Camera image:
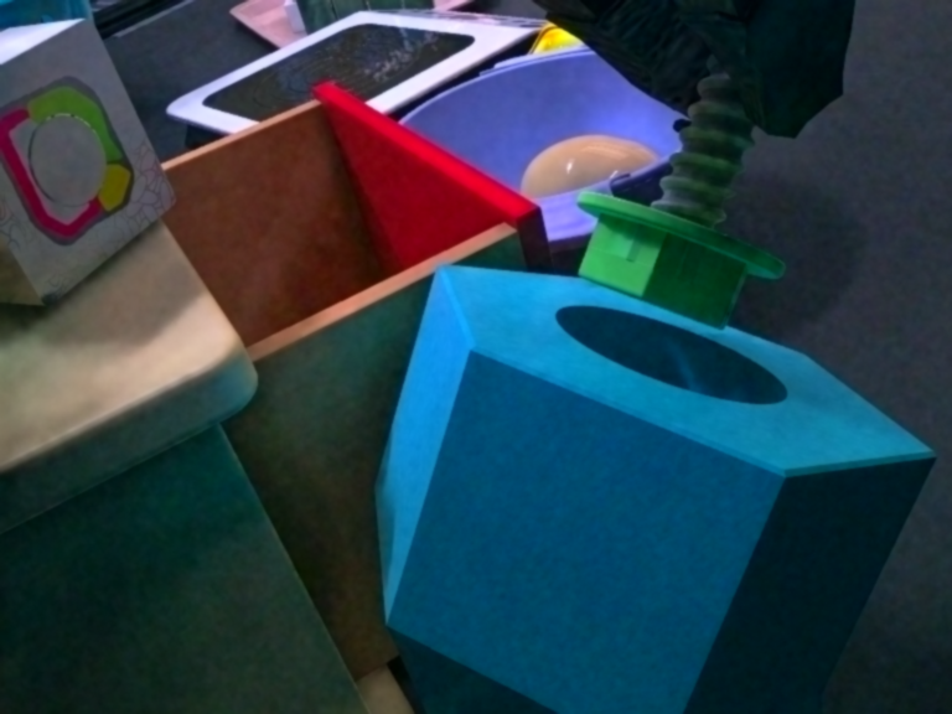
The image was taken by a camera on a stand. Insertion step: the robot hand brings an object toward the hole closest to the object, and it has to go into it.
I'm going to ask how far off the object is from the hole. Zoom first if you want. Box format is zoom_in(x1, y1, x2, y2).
zoom_in(400, 50, 870, 520)
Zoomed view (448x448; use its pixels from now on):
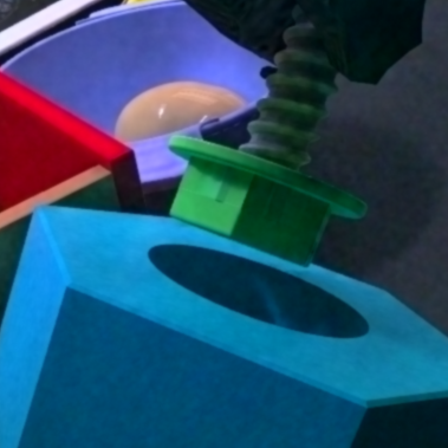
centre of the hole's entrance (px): (257, 287)
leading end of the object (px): (239, 242)
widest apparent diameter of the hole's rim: 234 px
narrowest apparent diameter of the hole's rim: 54 px
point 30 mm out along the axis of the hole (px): (324, 108)
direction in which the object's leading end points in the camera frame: [-0.35, 0.93, 0.11]
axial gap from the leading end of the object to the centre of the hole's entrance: 4.7 mm
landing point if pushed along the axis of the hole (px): (230, 268)
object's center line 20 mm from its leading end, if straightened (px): (281, 128)
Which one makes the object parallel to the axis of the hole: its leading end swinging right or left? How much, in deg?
1° right
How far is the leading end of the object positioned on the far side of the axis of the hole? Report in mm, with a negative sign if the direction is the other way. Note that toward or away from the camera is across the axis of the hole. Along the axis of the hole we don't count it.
6.4
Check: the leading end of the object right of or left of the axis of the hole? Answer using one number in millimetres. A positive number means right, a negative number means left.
-5.2
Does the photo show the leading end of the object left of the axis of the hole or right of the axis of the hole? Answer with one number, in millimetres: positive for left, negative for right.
5.2
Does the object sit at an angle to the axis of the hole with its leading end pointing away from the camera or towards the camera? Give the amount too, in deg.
12° towards
